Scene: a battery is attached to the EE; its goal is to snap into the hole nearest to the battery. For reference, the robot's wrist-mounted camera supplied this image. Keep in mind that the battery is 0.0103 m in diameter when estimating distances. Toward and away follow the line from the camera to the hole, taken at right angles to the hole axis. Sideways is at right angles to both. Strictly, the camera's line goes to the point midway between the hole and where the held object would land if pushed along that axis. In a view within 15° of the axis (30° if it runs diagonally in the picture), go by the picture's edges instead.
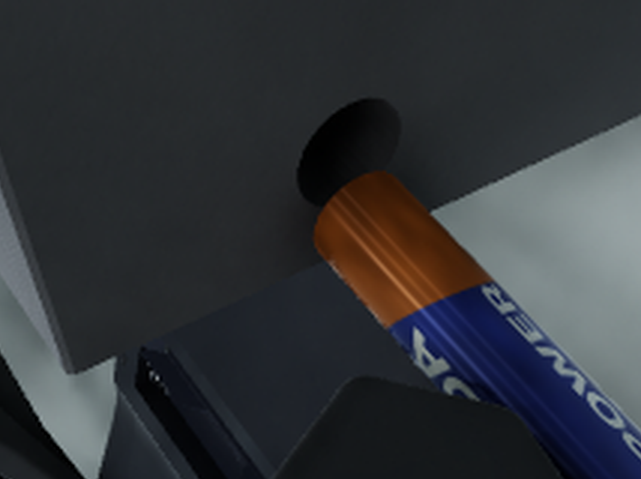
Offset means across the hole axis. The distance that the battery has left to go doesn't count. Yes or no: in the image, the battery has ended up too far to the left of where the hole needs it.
Yes
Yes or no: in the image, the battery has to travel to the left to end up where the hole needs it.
No
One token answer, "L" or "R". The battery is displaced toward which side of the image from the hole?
L
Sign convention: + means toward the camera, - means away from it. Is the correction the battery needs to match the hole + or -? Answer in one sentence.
The correction is +.
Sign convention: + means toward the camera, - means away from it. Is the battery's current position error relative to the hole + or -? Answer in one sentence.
The error is -.
